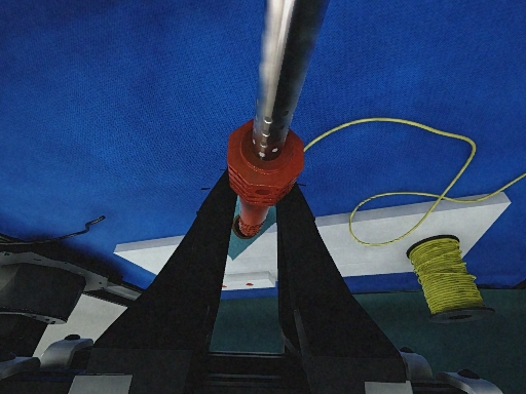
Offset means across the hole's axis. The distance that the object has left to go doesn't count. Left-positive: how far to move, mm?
3.4 mm

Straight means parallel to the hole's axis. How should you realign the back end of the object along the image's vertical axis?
Tilt it down

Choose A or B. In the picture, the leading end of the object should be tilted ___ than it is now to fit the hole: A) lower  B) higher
B

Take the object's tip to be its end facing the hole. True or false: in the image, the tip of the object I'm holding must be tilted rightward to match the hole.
True

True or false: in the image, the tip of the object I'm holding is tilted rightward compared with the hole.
False
